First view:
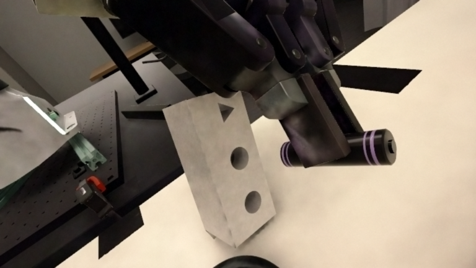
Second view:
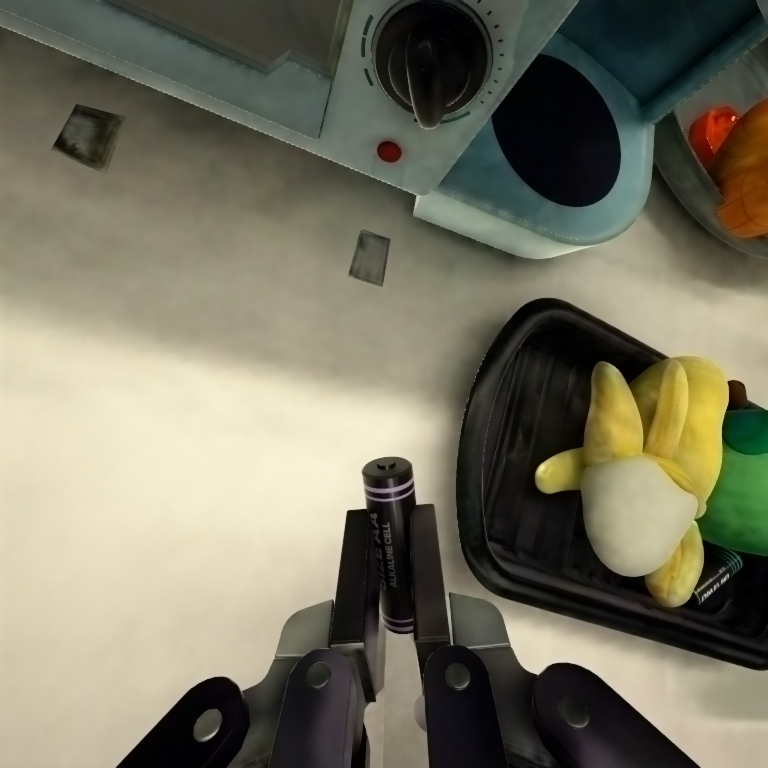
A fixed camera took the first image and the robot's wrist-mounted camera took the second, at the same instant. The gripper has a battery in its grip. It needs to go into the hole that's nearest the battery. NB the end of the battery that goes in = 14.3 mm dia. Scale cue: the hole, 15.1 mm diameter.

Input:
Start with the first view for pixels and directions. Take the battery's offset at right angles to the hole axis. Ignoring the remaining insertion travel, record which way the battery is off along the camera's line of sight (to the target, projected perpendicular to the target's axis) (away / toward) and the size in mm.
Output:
Away, 7.5 mm

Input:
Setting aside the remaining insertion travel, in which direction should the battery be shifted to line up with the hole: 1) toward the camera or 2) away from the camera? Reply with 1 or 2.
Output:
1

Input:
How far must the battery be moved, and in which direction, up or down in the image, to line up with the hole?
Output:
3.9 mm down

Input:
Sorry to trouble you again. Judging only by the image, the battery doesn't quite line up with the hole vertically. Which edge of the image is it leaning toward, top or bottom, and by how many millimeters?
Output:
Top, 3.9 mm

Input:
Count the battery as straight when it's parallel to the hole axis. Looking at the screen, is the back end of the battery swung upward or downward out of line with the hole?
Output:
upward

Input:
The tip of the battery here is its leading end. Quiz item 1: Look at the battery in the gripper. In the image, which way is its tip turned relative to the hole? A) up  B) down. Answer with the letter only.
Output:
B

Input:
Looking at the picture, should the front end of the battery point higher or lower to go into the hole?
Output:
higher
